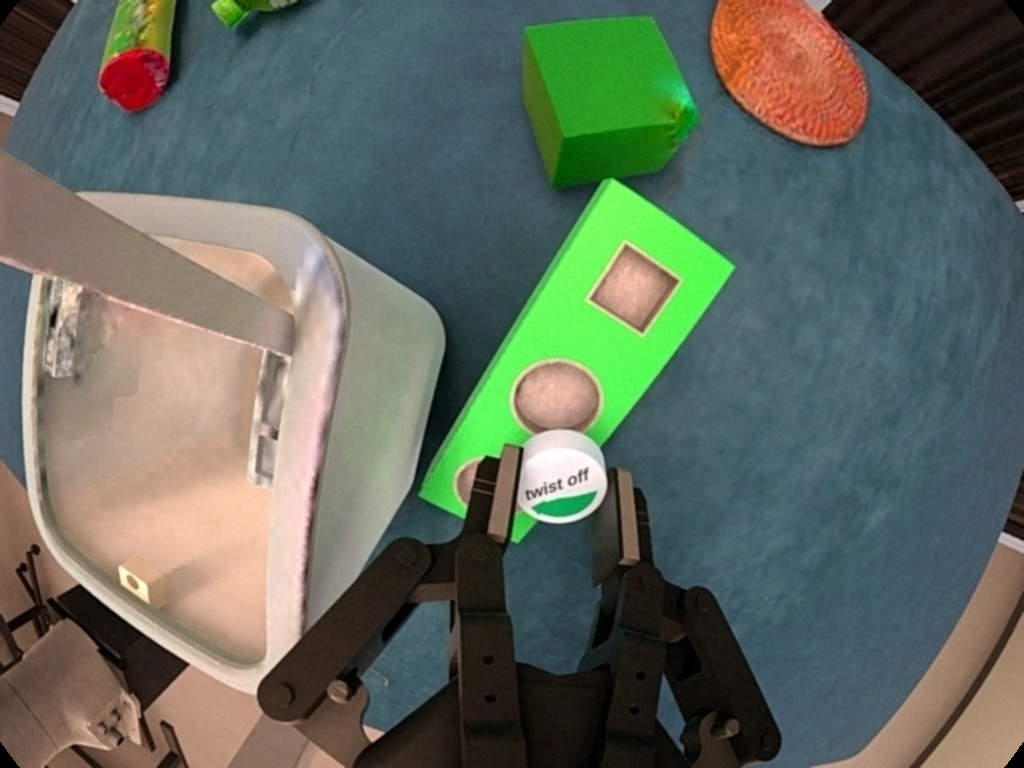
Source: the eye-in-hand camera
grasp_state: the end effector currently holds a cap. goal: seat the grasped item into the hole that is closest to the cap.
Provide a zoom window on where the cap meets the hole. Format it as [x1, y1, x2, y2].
[430, 310, 650, 530]
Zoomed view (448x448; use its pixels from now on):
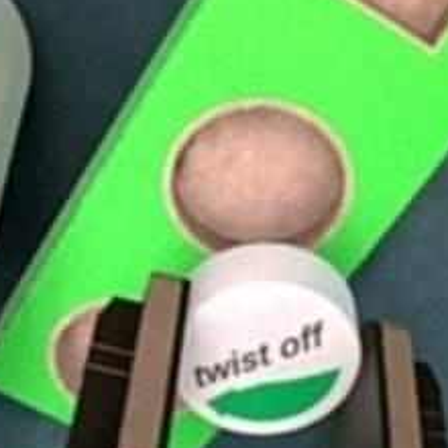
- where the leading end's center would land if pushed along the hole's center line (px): (262, 244)
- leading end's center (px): (262, 323)
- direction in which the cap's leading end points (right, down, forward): [0.05, -0.40, 0.92]

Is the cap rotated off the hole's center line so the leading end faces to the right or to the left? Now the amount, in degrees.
left, 3 degrees

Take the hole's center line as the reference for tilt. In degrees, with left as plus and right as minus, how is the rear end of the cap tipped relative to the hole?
-3°
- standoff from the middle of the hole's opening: 26.8 mm
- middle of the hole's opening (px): (258, 187)
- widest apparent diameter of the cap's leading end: 184 px
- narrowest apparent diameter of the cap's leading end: 150 px

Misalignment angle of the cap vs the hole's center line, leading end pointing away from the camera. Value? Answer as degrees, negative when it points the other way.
+2
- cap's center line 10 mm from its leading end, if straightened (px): (262, 358)
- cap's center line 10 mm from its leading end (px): (265, 356)

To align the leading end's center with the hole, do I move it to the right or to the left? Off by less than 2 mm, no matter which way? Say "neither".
neither

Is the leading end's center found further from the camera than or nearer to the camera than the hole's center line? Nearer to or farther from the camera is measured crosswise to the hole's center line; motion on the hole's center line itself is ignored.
further
